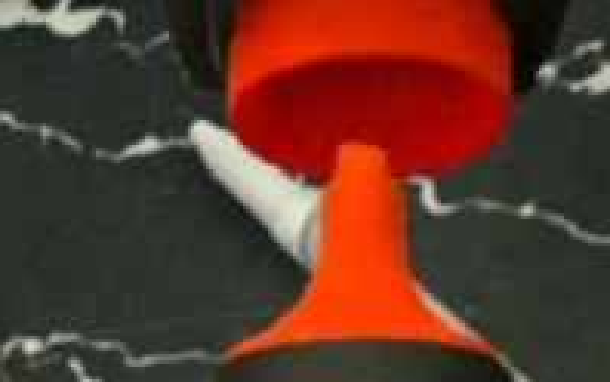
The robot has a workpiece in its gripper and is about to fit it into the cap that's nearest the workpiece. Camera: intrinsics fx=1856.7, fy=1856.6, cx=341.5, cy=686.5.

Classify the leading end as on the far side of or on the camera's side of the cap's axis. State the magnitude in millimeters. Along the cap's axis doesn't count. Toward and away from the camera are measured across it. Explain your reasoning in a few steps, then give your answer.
Leading end at (361, 142), cap at (368, 119)
Gap along the axis ≈ 2.8 mm
Pushed straight in, it lands at (362, 120)
Its miss has a component of 1.1 px away from the camera
Scale that way ≈ 7.75 px/mm
Offset = 1.1 / 7.75 = 0.1 mm
So: 0.1 mm to the far side
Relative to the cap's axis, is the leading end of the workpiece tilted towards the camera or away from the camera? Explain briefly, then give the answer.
Leading end at (361, 142)
20 mm back along its center line: (360, 320)
If it were straight, that would be at (356, 309)
The difference has a component of 11.6 px away from the camera
At about 7.17 px/mm, that's 11.6 / 7.17 = 1.6 mm
Its tail end leans asin(1.6 / 20) = 5° that way, so its leading end points towards the camera
So: towards
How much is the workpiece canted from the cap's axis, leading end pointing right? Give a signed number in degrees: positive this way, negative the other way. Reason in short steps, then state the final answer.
Leading end at (361, 142)
20 mm back along its center line: (360, 320)
If it were straight, that would be at (356, 309)
The difference has a component of 4.3 px right
At about 11.14 px/mm, that's 4.3 / 11.14 = 0.4 mm
Its tail end leans asin(0.4 / 20) = 1° that way, so its leading end points left
So: -1
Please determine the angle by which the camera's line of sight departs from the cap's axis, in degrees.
45
